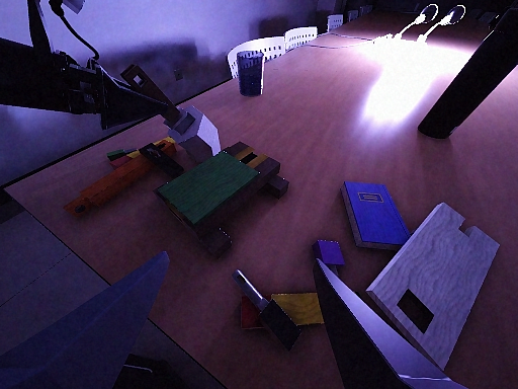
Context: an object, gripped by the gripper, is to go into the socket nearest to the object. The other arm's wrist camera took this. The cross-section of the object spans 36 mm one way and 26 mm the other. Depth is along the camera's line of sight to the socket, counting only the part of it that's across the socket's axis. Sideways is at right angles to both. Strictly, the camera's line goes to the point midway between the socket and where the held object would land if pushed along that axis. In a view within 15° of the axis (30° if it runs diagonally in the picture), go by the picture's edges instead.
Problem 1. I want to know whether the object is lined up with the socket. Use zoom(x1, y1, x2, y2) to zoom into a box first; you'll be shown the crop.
zoom(120, 30, 230, 140)
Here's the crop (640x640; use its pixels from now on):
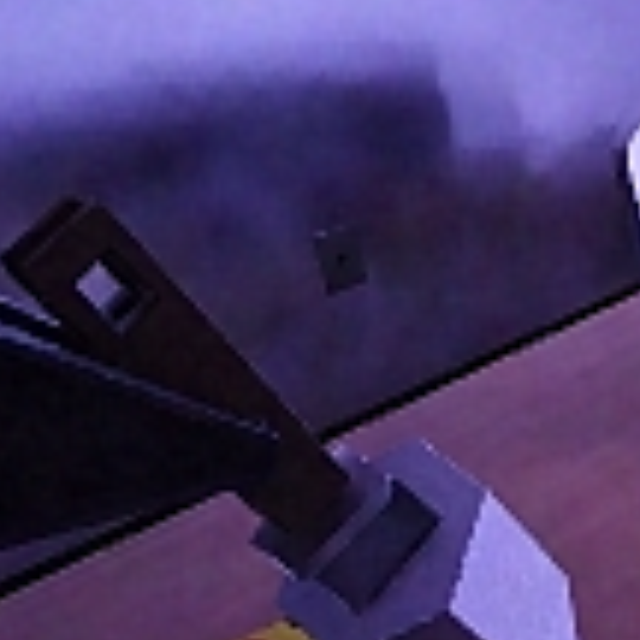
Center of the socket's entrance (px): (376,547)
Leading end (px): (332,526)
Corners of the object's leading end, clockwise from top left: (356,470), (398,490), (306,586), (268,561)
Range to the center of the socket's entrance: 33.8 cm
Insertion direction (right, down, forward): [0.31, 0.24, 0.92]
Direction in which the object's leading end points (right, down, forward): [0.37, 0.43, 0.82]
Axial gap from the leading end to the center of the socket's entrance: 12.3 mm
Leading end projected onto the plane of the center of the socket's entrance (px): (364,553)

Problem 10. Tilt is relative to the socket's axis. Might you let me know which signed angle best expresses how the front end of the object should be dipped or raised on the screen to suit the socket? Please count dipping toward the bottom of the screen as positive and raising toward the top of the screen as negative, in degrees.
-6°

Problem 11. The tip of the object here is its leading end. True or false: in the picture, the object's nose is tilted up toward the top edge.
False

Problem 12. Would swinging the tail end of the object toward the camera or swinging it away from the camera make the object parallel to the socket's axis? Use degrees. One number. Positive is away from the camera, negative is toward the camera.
-11

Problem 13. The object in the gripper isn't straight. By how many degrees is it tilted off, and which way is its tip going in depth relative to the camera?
11°, tip toward the camera

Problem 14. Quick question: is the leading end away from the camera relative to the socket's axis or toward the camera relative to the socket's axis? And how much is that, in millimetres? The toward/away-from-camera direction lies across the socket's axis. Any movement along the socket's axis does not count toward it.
Unclear from this view: somewhere between 1.0 mm toward and 10.0 mm away. I'd look again from closer, or from another side.

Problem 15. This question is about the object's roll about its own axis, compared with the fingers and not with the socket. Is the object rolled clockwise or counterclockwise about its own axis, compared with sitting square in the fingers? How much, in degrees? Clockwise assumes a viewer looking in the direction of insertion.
Counterclockwise, 5 deg
